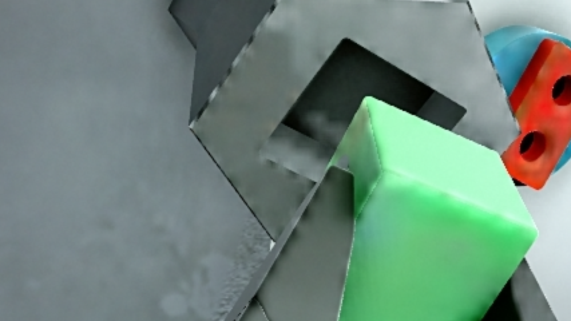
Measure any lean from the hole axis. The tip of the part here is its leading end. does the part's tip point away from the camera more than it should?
yes
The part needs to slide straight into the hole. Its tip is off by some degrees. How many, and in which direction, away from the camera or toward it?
7 degrees, away from the camera.
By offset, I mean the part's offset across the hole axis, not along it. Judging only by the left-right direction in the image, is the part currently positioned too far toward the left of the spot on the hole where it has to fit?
No
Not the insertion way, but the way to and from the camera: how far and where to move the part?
2.0 mm closer to the camera
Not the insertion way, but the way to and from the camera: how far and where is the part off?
2.0 mm too far from the camera
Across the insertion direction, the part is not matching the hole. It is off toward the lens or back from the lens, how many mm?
Back from the lens, 2.0 mm.
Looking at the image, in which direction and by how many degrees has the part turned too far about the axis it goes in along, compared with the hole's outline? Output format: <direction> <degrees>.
counterclockwise 8
